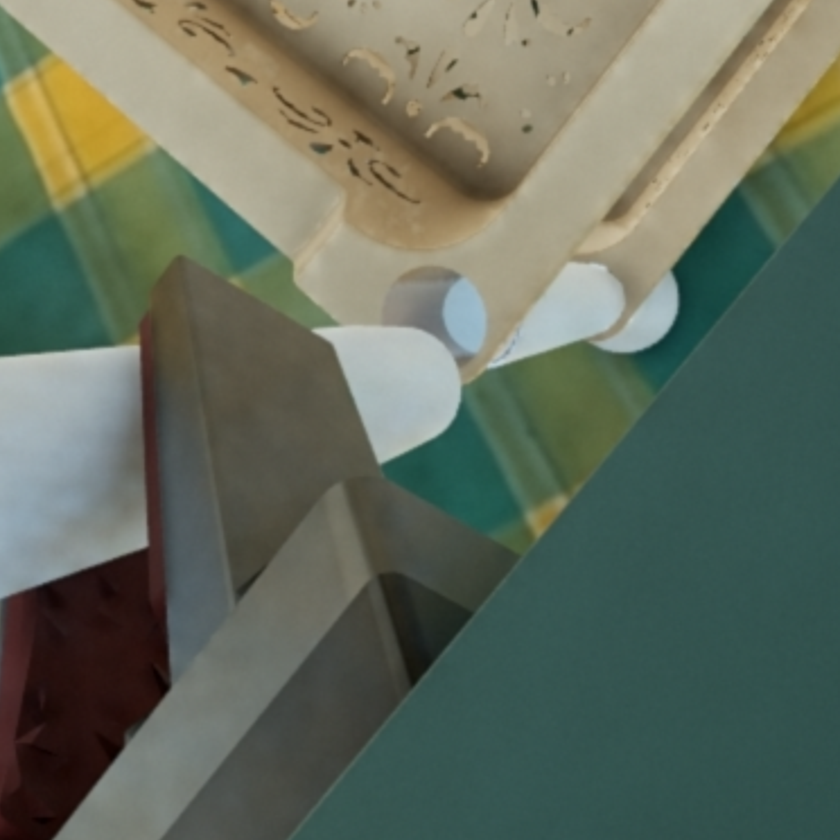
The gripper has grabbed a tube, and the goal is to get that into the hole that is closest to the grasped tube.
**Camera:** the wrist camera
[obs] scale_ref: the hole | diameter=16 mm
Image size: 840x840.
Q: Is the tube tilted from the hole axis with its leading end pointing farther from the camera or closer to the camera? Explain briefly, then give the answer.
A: If it were straight, the tube would be seen about 17° from end-on
It's seen about 22° from end-on
Its rear end leans 22 - 17 = 5° farther from the camera, so its leading end points closer to the camera
=> closer
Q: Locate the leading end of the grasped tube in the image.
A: (408, 384)
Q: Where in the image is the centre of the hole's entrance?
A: (432, 319)
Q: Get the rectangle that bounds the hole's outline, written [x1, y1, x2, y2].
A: [380, 265, 486, 375]
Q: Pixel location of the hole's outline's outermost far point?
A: (381, 329)
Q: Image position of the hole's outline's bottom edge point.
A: (443, 375)
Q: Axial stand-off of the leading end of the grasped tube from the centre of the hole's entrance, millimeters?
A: 21.5 mm
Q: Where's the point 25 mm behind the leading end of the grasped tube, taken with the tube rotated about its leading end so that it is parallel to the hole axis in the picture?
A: (347, 399)
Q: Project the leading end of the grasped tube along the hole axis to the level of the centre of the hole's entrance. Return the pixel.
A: (449, 374)
